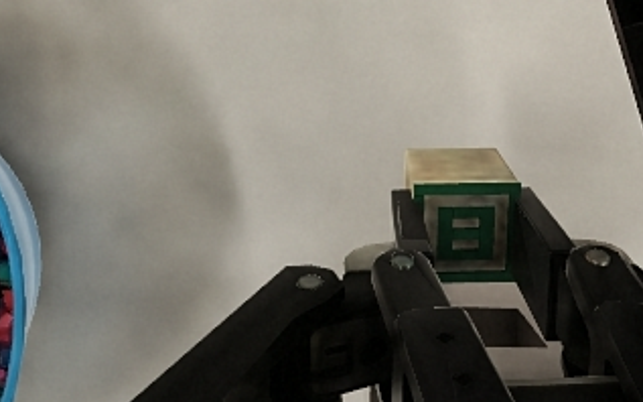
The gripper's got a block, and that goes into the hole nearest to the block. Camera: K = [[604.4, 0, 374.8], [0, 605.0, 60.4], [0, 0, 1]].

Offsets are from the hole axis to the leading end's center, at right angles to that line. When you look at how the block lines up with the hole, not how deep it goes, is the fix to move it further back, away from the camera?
No
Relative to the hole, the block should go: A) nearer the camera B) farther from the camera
A
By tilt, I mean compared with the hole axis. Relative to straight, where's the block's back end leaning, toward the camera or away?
It's leaning toward the camera.
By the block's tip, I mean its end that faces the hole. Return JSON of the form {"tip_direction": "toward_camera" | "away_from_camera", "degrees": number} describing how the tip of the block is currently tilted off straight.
{"tip_direction": "away_from_camera", "degrees": 15}
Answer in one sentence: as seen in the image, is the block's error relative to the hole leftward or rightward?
Its error is leftward.
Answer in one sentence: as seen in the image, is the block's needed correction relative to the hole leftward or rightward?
Its needed correction is rightward.
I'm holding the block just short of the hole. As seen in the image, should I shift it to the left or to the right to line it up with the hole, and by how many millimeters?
To the right, 7.1 mm
